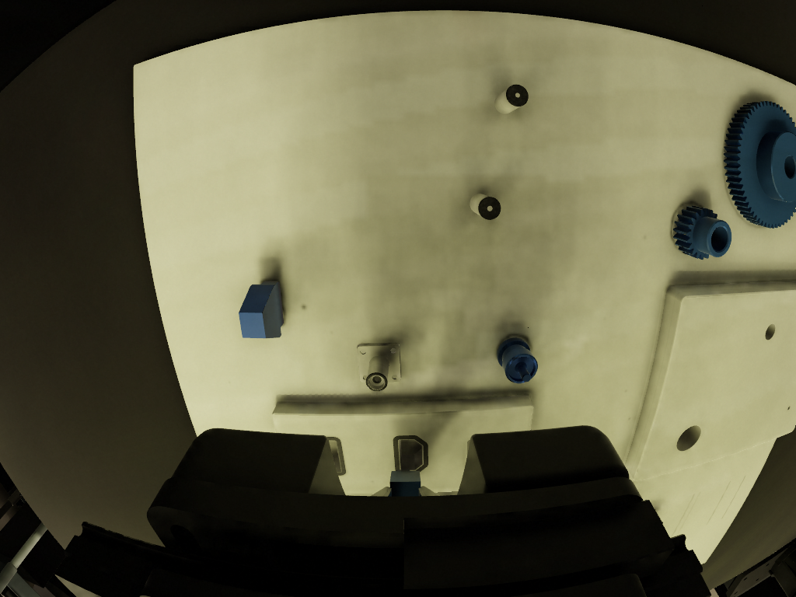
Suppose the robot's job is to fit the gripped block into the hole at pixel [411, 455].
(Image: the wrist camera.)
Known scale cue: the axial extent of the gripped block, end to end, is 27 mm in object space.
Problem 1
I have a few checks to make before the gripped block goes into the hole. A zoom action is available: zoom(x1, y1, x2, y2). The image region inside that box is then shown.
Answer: zoom(350, 430, 460, 540)
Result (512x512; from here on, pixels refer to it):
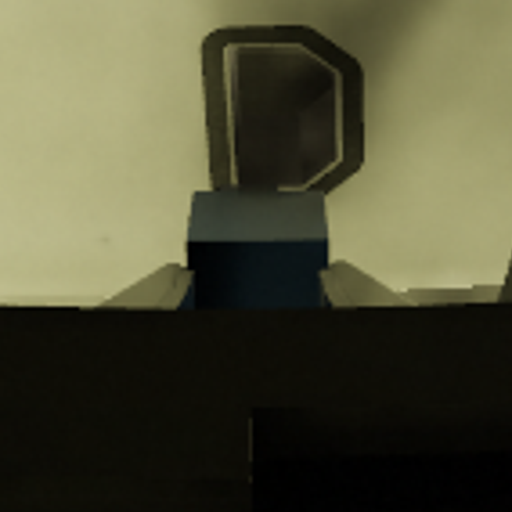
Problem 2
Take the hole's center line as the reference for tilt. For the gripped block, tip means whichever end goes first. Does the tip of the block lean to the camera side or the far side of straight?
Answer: It leans to the far side, by 28°.
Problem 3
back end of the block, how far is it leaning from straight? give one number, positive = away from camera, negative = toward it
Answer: -28°
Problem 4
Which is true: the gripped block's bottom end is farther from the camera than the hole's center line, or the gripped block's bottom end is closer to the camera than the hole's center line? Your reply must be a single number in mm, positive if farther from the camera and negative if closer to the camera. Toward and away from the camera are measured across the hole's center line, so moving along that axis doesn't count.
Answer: 12.9
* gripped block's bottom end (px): [259, 262]
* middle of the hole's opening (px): [284, 120]
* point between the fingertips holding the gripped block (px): [250, 301]
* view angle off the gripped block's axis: 17°
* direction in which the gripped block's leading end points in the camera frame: [0.02, 0.17, 0.99]
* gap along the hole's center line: 7.3 mm
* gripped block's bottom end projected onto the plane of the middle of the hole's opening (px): [260, 212]
